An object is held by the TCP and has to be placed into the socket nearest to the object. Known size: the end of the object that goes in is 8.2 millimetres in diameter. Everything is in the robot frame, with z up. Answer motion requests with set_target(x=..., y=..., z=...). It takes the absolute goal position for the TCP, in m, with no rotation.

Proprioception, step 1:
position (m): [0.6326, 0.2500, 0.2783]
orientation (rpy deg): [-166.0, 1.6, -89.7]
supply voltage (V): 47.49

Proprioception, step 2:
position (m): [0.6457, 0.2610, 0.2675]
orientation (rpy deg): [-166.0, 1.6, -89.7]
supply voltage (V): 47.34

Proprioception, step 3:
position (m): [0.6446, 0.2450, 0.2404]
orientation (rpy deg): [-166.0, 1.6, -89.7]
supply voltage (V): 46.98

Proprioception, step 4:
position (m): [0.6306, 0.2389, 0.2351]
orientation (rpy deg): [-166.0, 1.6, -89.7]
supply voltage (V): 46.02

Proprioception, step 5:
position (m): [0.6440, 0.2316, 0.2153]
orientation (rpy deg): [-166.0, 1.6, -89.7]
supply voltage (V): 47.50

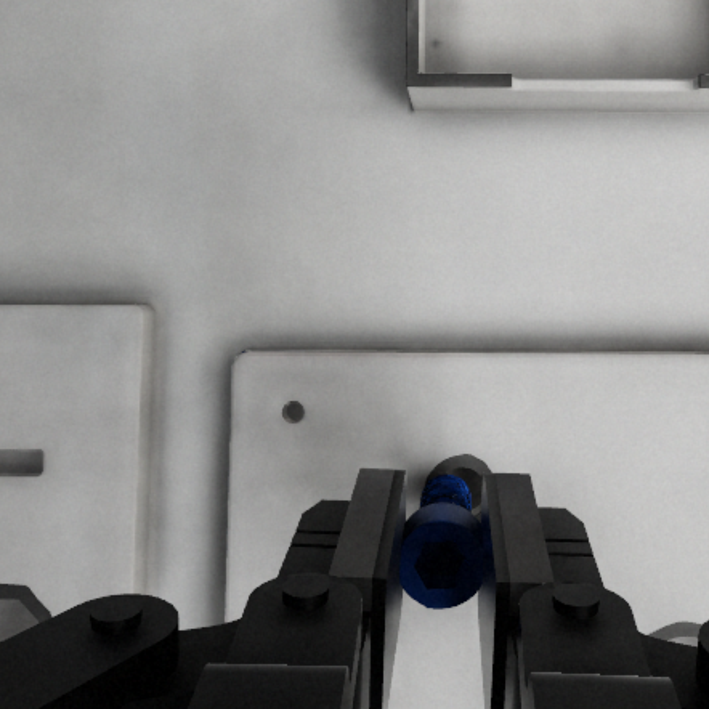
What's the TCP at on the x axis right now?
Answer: 0.6440 m
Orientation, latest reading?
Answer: [-166.0, 1.6, -89.7]
